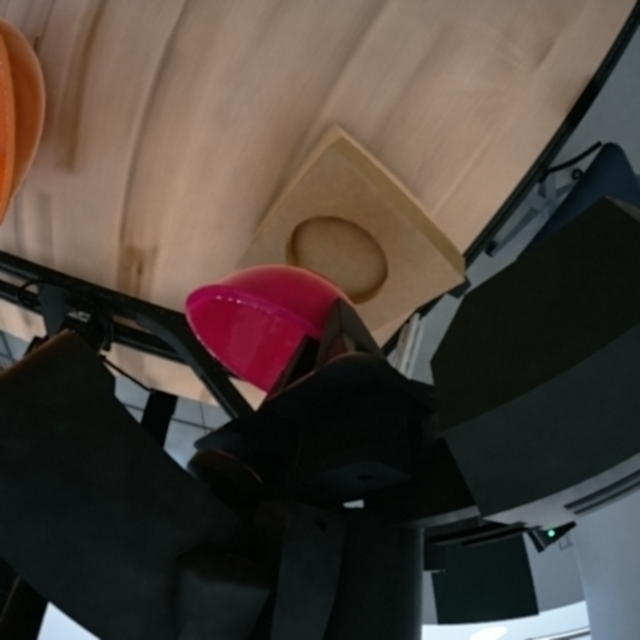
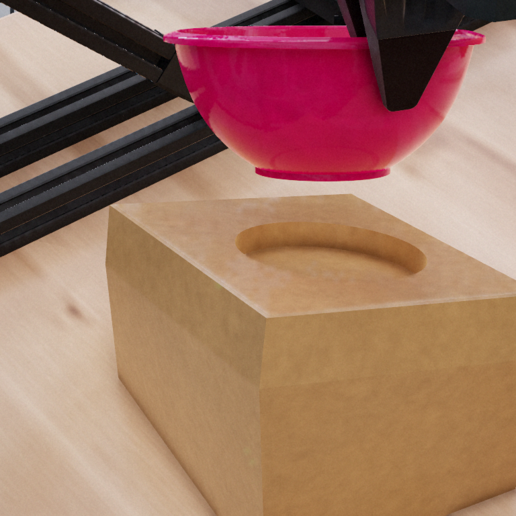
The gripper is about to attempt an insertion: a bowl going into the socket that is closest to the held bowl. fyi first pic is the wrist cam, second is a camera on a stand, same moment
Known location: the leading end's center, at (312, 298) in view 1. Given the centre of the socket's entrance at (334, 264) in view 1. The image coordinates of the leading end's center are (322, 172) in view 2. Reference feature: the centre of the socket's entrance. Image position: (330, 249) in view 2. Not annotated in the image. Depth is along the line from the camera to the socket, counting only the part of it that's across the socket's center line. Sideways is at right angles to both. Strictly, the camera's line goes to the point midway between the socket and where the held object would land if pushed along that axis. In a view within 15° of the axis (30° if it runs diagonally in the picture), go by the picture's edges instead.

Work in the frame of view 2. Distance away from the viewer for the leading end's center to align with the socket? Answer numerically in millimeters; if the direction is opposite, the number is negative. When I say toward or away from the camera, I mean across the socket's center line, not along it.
-7.7
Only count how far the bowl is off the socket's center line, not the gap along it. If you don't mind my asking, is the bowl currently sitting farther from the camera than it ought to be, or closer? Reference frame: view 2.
farther
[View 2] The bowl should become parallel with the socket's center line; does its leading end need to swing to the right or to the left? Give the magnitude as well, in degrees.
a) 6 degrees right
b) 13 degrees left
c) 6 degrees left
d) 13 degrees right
c
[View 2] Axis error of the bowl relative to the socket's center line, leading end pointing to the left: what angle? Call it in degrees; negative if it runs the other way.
-6
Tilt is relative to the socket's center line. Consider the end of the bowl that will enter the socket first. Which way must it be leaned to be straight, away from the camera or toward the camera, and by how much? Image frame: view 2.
Away from the camera, 6°
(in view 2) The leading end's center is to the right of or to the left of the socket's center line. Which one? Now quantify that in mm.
left, 6.3 mm
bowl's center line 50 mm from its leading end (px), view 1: (273, 364)
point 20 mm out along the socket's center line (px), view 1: (323, 282)
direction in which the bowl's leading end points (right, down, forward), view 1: [0.41, -0.75, 0.52]
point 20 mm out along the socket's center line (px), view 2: (336, 197)
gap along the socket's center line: 27.1 mm
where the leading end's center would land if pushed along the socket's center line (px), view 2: (314, 242)
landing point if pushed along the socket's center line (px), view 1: (327, 273)
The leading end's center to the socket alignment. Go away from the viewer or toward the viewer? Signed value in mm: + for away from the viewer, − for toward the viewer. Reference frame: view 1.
-9.9
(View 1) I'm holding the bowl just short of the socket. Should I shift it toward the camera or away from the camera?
I should shift it toward the camera.
